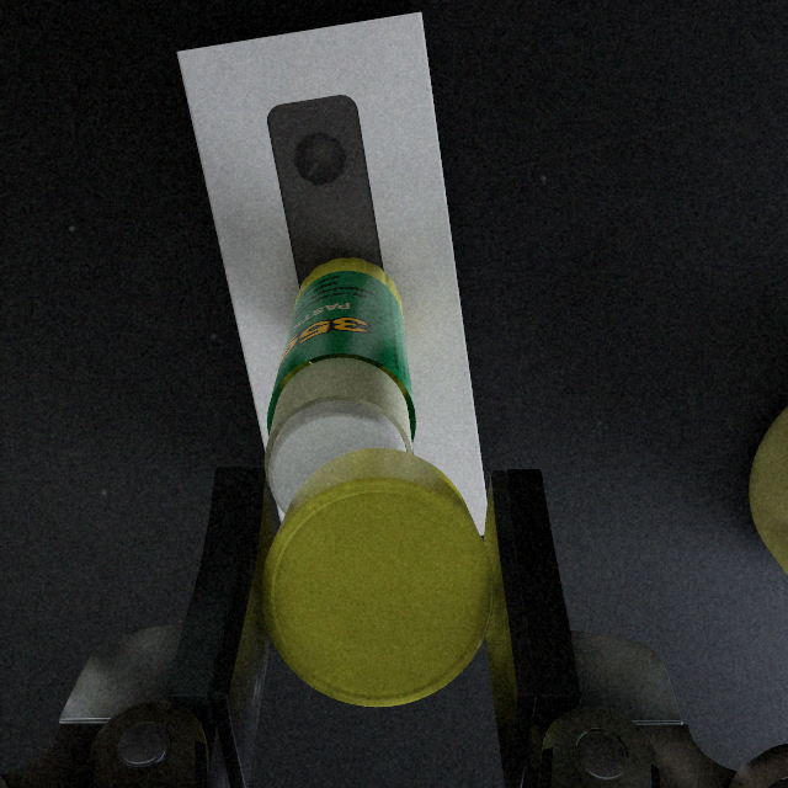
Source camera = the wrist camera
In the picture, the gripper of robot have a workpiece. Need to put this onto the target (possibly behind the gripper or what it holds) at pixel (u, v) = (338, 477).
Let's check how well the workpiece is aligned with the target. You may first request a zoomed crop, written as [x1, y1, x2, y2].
[120, 290, 580, 750]
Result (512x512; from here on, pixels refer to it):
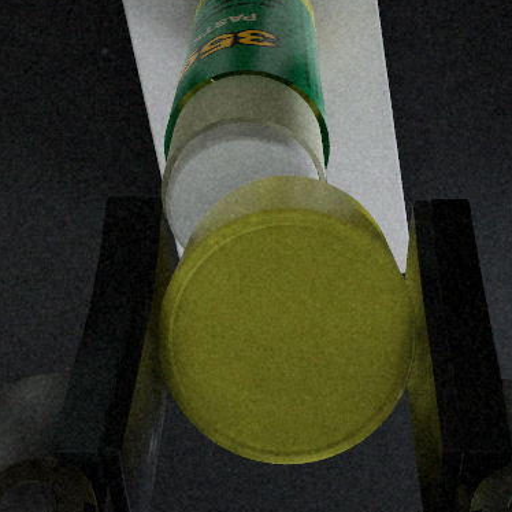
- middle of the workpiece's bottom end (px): (287, 281)
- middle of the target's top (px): (243, 208)
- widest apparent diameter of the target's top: 158 px
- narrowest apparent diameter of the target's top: 142 px
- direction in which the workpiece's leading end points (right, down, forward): [-0.02, -0.07, 1.00]
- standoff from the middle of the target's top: 20 mm
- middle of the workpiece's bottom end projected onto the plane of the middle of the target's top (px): (286, 219)

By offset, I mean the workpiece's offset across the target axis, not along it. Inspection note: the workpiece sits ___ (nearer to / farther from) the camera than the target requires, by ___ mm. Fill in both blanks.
Farther from, 2 mm

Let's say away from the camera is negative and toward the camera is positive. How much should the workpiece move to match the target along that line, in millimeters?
+2 mm

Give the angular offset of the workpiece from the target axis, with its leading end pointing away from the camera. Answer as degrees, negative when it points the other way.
16.5

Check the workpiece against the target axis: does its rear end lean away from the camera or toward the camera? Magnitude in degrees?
toward, 16.5 deg
